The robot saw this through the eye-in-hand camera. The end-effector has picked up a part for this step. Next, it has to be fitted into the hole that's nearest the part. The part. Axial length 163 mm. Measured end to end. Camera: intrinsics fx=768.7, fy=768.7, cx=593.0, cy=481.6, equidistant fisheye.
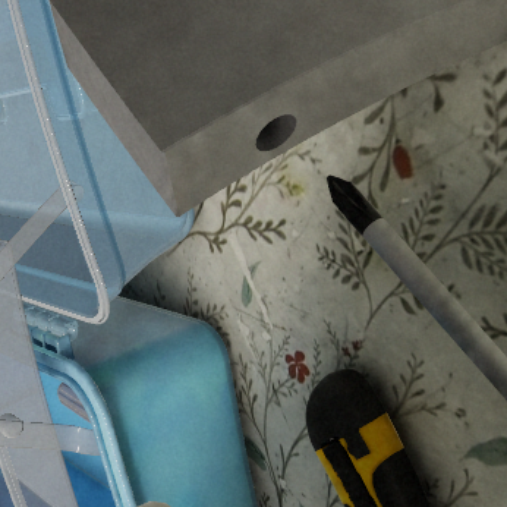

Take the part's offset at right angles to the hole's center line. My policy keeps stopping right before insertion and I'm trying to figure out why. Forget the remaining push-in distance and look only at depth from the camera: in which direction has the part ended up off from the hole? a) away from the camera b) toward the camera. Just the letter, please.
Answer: b
